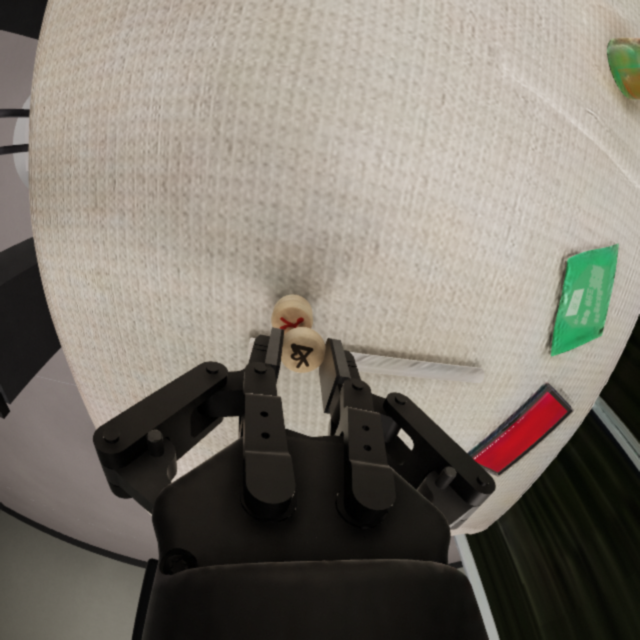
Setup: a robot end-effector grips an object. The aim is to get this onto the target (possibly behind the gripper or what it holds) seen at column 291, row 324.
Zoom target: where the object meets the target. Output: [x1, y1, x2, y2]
[250, 280, 350, 380]
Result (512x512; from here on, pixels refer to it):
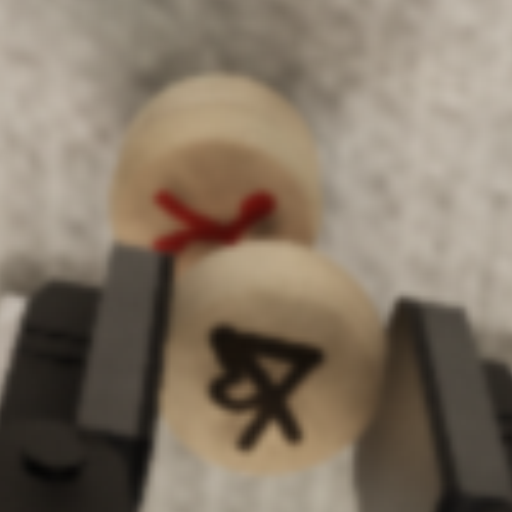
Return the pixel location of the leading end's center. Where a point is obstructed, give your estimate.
(266, 331)
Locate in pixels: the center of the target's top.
(214, 230)
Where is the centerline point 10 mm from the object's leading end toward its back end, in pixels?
(267, 382)
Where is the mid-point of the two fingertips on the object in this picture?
(268, 385)
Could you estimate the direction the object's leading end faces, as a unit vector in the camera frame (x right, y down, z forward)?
[-0.06, -0.45, 0.89]
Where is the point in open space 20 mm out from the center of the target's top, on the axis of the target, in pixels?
(210, 323)
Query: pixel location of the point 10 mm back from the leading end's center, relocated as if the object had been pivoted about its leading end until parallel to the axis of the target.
(267, 384)
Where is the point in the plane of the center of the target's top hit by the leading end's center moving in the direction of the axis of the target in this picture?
(265, 258)
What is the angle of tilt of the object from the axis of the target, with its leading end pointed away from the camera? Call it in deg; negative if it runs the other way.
2
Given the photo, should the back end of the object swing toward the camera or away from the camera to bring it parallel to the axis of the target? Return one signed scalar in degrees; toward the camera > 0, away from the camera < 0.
-2
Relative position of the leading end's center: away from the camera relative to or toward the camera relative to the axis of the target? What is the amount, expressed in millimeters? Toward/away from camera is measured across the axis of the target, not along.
Away, 4 mm
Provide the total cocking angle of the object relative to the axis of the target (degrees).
2 deg
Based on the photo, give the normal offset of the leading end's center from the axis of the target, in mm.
7 mm
